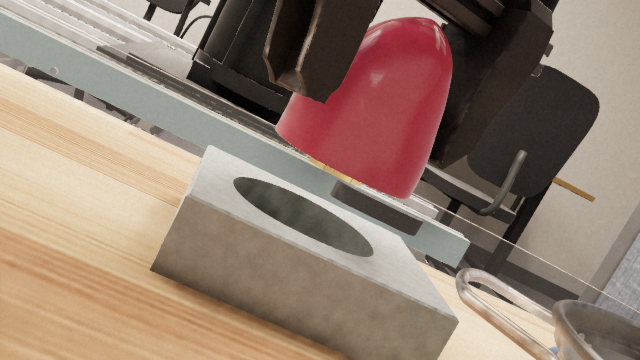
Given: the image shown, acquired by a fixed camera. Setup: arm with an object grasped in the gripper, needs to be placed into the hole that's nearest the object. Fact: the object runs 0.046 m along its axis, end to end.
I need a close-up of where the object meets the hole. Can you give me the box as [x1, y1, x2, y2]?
[100, 0, 460, 360]
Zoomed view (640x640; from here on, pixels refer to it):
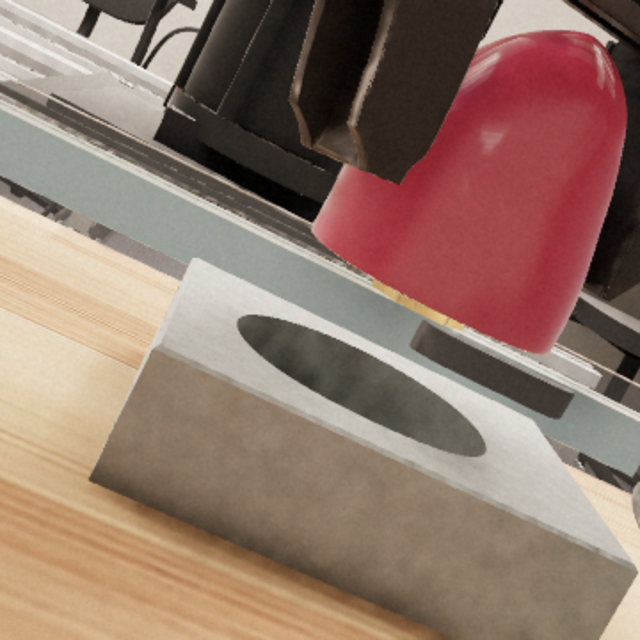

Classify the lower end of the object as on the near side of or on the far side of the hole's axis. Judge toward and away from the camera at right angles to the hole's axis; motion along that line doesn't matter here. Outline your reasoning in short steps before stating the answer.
Leading end at (430, 289), hole at (363, 381)
Gap along the axis ≈ 16.8 mm
Pushed straight in, it lands at (381, 382)
Its miss has a component of 7.8 px to the far side
Scale that way ≈ 1.36 px/mm
Offset = 7.8 / 1.36 = 5.7 mm
Final answer: Far side

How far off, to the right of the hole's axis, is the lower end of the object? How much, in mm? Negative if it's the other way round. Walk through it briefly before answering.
Leading end at (430, 289), hole at (363, 381)
Gap along the axis ≈ 16.8 mm
Pushed straight in, it lands at (381, 382)
Its miss has a component of 15.7 px right
Scale that way ≈ 6.38 px/mm
Offset = 15.7 / 6.38 = 2.5 mm
Final answer: 2.5

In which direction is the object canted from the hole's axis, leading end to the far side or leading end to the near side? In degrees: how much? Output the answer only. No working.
1° to the far side
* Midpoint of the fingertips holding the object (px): (465, 228)
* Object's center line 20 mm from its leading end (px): (490, 175)
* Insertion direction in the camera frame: [-0.46, 0.87, 0.16]
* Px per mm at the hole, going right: 6.5
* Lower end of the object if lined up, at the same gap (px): (414, 285)
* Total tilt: 1°
